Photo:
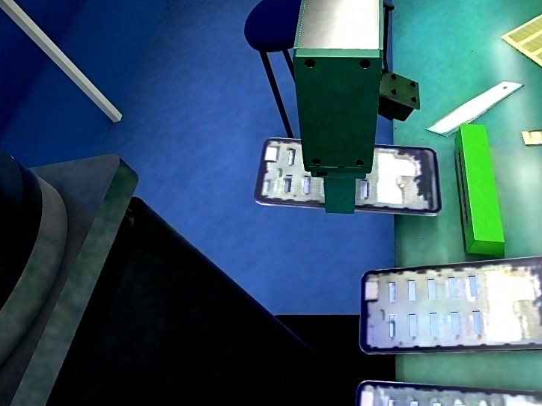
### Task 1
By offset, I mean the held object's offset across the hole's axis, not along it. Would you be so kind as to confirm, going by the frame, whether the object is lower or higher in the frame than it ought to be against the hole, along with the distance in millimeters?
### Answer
Higher, 2.8 mm
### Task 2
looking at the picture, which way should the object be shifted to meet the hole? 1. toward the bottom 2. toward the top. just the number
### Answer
1
